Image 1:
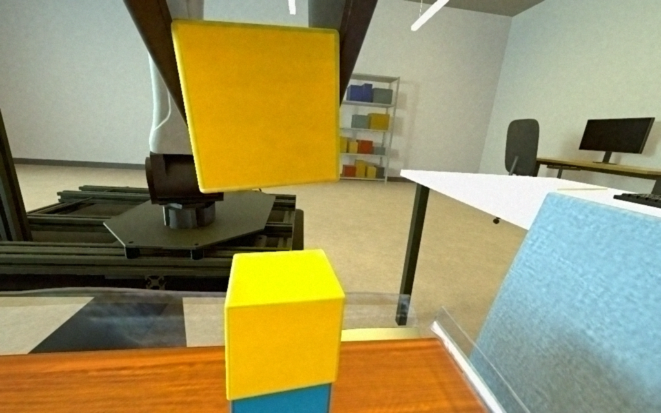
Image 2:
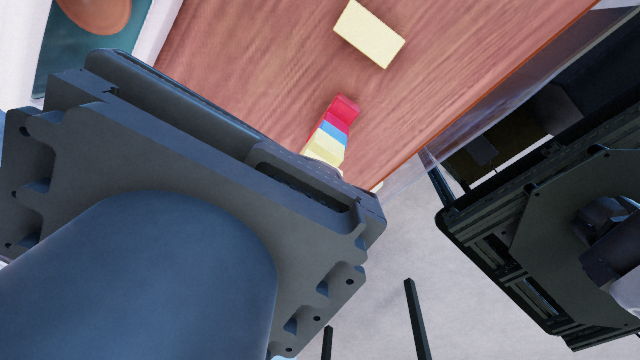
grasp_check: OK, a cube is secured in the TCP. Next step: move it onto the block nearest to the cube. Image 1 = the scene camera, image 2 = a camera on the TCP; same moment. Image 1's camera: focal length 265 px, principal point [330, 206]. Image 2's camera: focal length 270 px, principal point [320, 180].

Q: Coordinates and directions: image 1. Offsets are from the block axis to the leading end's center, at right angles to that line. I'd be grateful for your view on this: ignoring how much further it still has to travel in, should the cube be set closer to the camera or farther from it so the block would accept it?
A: farther
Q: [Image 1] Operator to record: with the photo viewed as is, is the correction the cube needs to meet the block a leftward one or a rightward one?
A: Rightward
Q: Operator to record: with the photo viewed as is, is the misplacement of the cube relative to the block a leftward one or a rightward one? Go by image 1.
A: Leftward
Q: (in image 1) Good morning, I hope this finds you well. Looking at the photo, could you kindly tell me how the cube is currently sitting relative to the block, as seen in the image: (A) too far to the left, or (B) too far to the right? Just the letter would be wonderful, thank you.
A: A
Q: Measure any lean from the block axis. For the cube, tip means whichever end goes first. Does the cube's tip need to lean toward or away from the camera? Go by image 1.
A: It needs to lean toward the camera.
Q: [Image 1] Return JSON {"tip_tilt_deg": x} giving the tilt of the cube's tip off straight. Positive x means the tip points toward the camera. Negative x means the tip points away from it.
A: {"tip_tilt_deg": -3}
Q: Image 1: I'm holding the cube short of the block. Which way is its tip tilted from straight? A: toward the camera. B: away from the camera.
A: B
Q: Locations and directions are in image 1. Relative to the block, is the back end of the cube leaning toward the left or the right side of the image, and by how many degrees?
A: Toward the left side, 6 degrees
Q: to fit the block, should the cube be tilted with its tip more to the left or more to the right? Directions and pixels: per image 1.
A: left
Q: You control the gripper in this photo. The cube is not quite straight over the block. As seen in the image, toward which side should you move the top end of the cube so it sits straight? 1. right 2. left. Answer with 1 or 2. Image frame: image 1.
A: 1
